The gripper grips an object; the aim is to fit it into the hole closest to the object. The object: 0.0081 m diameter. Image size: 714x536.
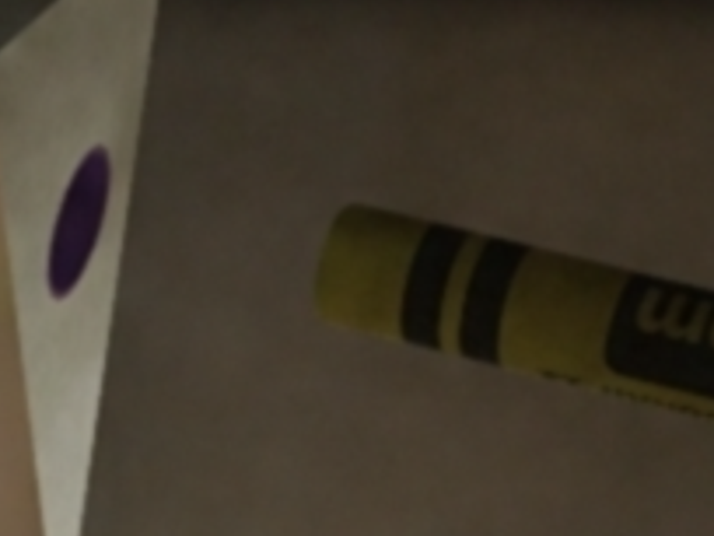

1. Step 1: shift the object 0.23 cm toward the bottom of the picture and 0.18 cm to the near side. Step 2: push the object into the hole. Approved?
Not yet. Swing the object's rear end 2° toward the bottom of the picture and 3° to the far side, pivoting on its leading end. Then make that move, and guide it straight in.
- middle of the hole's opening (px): [79, 222]
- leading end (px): [335, 261]
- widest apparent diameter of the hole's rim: 148 px
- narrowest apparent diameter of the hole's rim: 42 px
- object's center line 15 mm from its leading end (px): [553, 315]
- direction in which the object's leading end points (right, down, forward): [-0.89, -0.25, 0.38]
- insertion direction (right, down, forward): [-0.90, -0.28, 0.33]
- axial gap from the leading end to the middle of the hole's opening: 1.69 cm
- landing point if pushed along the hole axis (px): [96, 192]
